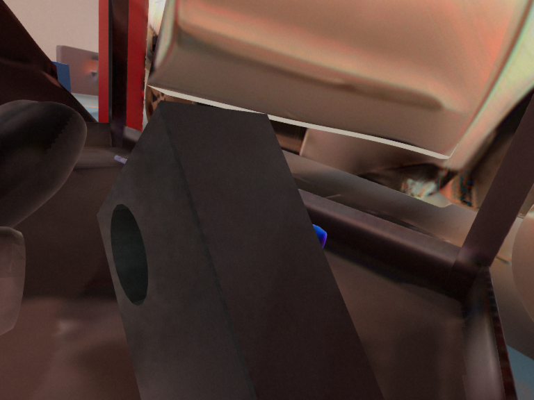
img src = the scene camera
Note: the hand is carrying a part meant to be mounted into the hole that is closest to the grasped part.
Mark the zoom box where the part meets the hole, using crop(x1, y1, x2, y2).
crop(0, 120, 240, 360)
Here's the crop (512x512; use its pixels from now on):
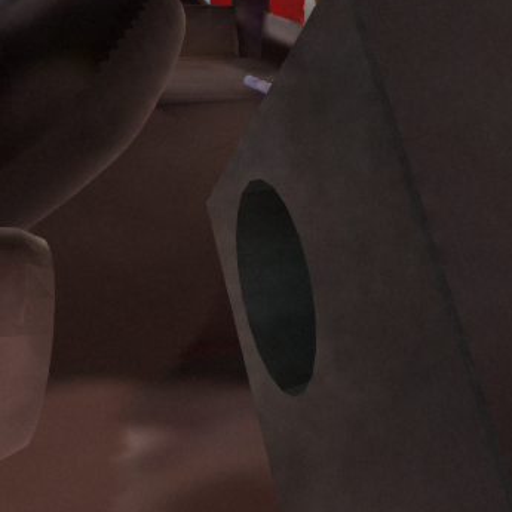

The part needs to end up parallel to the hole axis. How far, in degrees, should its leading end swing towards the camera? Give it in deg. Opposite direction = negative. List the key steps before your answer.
If it were straight, the part would be seen about 89° from end-on
It's seen about 81° from end-on
Its tail end leans 89 - 81 = 8° closer to the camera, so its leading end points farther from the camera
Answer: 8

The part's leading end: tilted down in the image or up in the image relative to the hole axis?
down

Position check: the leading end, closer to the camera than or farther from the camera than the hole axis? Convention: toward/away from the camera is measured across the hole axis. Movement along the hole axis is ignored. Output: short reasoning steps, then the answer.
Leading end at (30, 340), hole at (271, 286)
Gap along the axis ≈ 33.6 mm
Pushed straight in, it lands at (236, 293)
Its miss has a component of 35.3 px farther from the camera
Scale that way ≈ 1.49 px/mm
Offset = 35.3 / 1.49 = 23.7 mm
Answer: farther
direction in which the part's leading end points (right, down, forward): [0.65, 0.10, 0.75]
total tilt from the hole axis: 13 degrees
